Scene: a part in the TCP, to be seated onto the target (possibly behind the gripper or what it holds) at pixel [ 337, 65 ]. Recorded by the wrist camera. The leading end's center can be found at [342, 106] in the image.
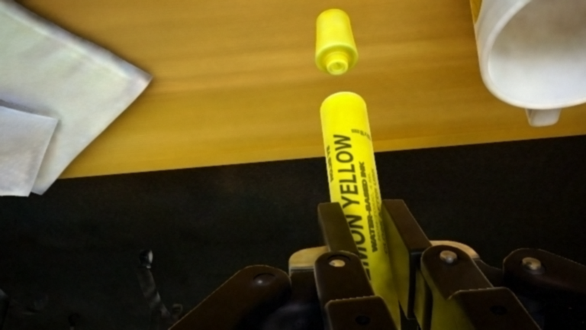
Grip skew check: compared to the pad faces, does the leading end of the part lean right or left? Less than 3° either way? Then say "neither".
neither
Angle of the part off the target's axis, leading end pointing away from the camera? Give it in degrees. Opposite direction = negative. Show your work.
Leading end at [342, 106]
50 mm back along its center line: [358, 214]
If it were straight, that would be at [353, 215]
The difference has a component of 0.5 px closer to the camera
At about 1.43 px/mm, that's 0.5 / 1.43 = 0.3 mm
Its tail end leans asin(0.3 / 50) = 0° that way
Answer: 0
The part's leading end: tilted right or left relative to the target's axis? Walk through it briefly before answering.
Leading end at [342, 106]
50 mm back along its center line: [358, 214]
If it were straight, that would be at [353, 215]
The difference has a component of 4.4 px right
At about 2.92 px/mm, that's 4.4 / 2.92 = 1.5 mm
Its tail end leans asin(1.5 / 50) = 2° that way, so its leading end points left
Answer: left
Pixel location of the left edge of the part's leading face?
[319, 109]
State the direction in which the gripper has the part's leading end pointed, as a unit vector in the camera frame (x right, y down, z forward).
[-0.05, -0.81, 0.58]
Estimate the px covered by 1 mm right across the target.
2.3
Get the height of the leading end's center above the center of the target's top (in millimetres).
24.8 mm
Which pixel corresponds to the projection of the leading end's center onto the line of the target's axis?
[341, 109]
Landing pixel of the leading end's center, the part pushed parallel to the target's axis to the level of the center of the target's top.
[338, 62]
